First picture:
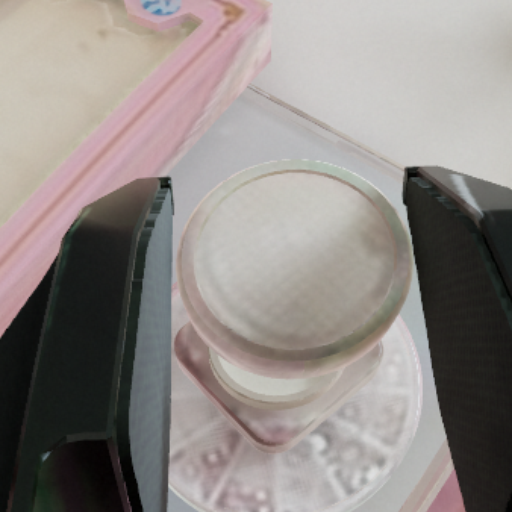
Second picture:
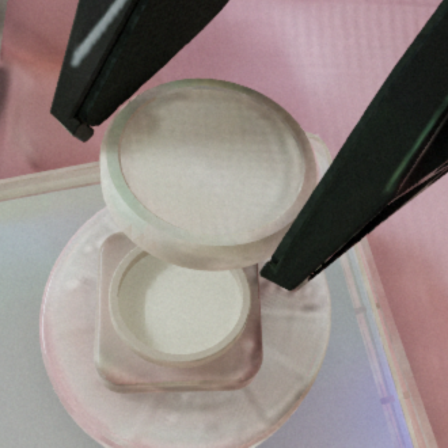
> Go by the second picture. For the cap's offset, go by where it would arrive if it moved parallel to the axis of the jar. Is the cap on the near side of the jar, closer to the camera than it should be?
No

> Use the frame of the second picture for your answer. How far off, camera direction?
5.4 mm too far from the camera.

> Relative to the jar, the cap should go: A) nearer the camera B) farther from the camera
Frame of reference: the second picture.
A

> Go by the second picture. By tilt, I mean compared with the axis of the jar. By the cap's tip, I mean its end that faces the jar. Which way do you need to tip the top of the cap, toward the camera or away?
toward

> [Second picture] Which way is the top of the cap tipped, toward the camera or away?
away

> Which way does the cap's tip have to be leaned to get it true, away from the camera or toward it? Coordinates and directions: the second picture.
Away

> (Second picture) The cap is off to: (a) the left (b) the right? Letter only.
b

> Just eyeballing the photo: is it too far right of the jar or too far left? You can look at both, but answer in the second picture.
It's too far right.

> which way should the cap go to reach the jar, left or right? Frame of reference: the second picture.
left

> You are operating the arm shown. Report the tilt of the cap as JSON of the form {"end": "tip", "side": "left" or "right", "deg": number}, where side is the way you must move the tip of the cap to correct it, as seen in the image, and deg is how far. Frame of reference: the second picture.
{"end": "tip", "side": "right", "deg": 3}
